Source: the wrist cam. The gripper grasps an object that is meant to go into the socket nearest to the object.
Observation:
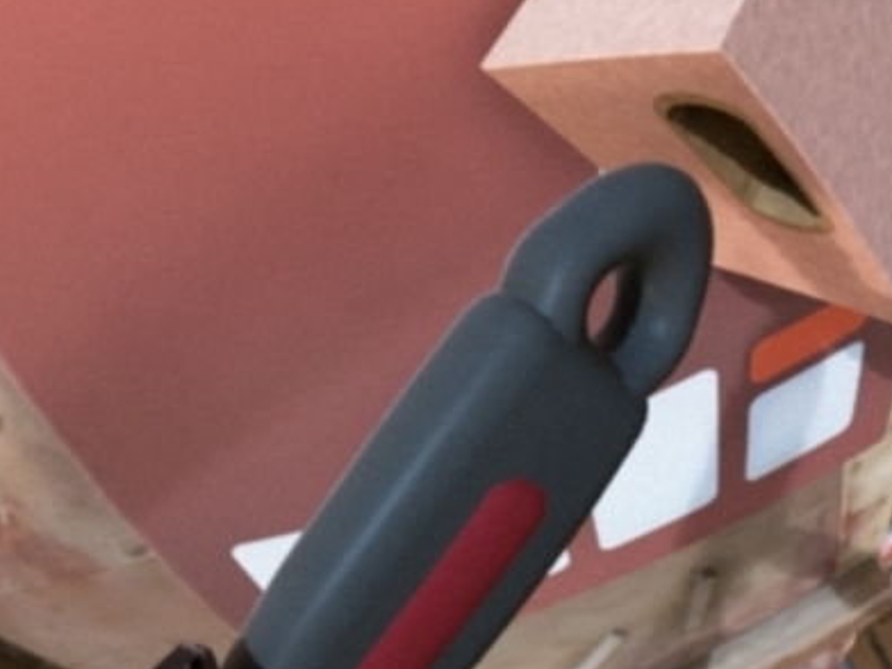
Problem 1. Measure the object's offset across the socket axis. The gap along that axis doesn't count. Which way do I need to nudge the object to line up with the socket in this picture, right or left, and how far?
Right, 7.2 mm

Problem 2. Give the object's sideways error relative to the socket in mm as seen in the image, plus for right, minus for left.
-7.2 mm

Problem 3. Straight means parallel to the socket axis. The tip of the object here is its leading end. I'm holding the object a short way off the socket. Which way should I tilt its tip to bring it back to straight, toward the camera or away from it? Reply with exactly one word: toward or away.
toward
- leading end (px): (682,174)
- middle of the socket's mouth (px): (747,168)
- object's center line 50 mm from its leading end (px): (469,501)
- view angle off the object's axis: 66°
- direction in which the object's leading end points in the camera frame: [0.56, -0.82, 0.10]
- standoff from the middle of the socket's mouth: 5.8 mm
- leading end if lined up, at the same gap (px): (728,204)
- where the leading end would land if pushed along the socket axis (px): (702,139)
